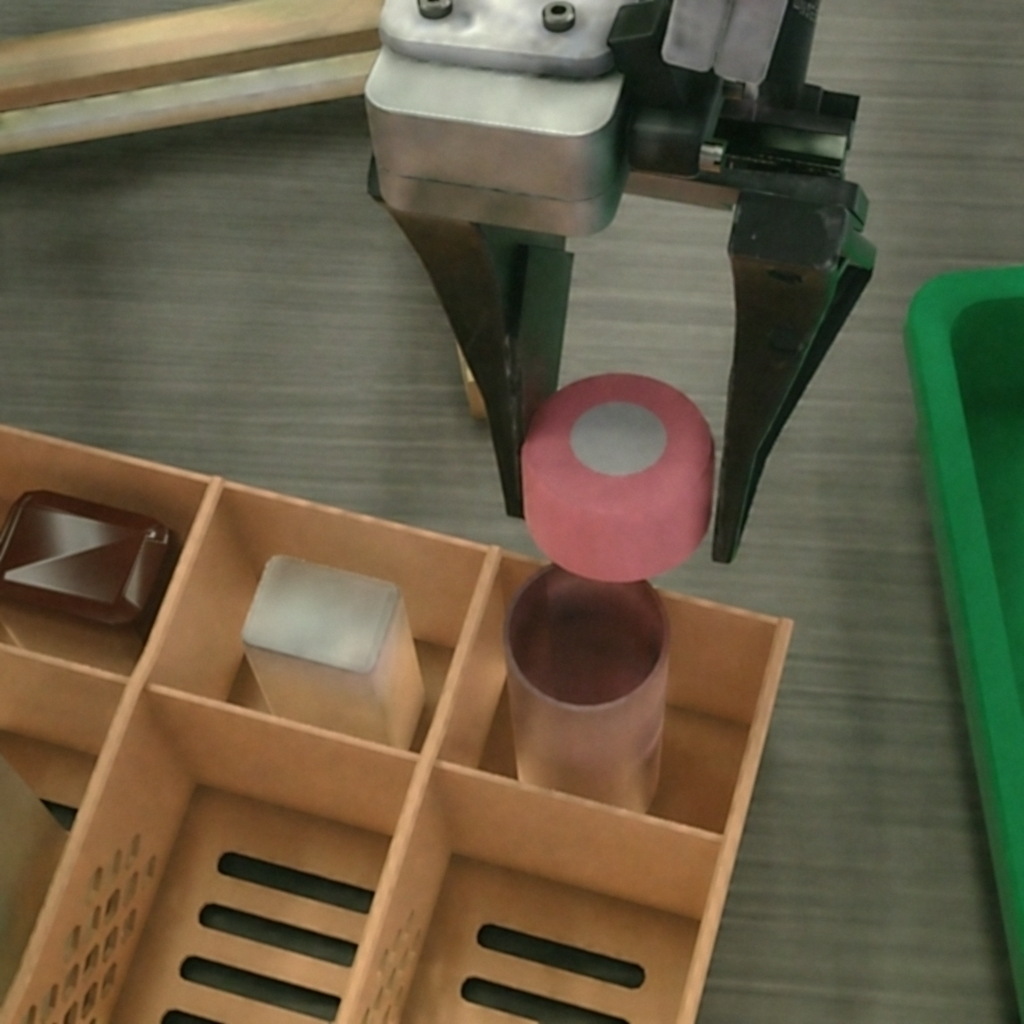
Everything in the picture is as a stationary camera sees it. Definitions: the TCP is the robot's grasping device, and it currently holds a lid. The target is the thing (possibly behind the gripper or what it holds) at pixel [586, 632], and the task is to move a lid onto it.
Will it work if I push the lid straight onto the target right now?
No. Tilt the lid's top 13 degrees towards the camera, pivoting on its bottom. Shift the lid 7.6 mm left and 19.8 mm towards the camera. Then guide it straight on.
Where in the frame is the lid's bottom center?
[618, 506]
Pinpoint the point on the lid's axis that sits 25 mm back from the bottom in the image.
[618, 438]
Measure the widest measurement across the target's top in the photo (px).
169 px
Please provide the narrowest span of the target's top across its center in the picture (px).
155 px
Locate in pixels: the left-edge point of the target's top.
[501, 632]
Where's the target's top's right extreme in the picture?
[671, 632]
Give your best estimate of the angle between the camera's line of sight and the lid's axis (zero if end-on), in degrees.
38 degrees
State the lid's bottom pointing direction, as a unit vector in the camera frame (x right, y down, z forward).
[0.04, 0.61, 0.79]
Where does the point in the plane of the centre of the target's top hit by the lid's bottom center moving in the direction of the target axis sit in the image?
[617, 559]
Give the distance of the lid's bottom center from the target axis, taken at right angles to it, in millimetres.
21.2 mm
